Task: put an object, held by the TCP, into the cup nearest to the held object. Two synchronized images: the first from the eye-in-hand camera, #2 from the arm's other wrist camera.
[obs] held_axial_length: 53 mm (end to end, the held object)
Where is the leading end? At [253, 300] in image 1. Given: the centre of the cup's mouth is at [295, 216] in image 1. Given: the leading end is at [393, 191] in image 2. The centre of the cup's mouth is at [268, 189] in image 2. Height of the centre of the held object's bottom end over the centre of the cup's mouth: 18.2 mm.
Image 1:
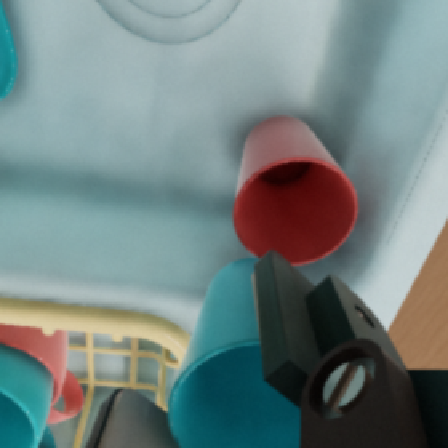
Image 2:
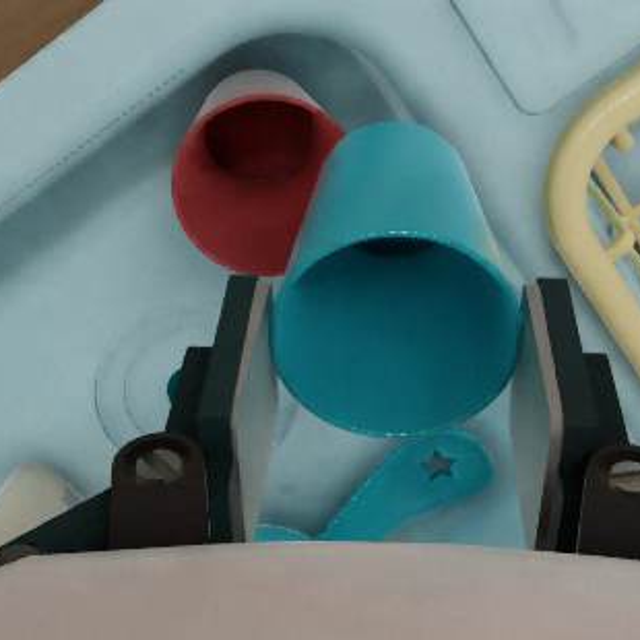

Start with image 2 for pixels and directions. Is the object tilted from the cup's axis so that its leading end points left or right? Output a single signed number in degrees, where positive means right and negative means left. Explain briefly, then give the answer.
Leading end at [393, 191]
50 mm back along its center line: [395, 330]
If it were straight, that would be at [440, 285]
The difference has a component of 55.3 px left
At about 6.1 px/mm, that's 55.3 / 6.1 = 9.1 mm
Its tail end leans asin(9.1 / 50) = 10° that way, so its leading end points right
Final answer: 10
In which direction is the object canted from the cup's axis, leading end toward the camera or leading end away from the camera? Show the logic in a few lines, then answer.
If it were straight, the object would be seen about 20° from end-on
It's seen about 27° from end-on
Its tail end leans 27 - 20 = 7° away from the camera, so its leading end points toward the camera
Final answer: Toward
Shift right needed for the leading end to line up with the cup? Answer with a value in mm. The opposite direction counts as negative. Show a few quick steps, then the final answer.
Leading end at [393, 191], cup at [268, 189]
Gap along the axis ≈ 18.2 mm
Pushed straight in, it lands at [380, 165]
Its miss has a component of 114.2 px right
Scale that way ≈ 4.55 px/mm
Offset = 114.2 / 4.55 = 25.1 mm
Final answer: -25.1
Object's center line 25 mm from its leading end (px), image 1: [256, 344]
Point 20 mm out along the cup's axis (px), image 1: [303, 251]
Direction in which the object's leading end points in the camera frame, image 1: [0.00, -0.43, 0.90]
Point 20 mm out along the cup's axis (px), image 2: [272, 219]
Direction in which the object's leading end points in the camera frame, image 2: [0.00, -0.57, 0.82]
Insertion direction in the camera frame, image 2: [-0.15, -0.43, 0.89]
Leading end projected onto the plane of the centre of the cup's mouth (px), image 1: [251, 266]
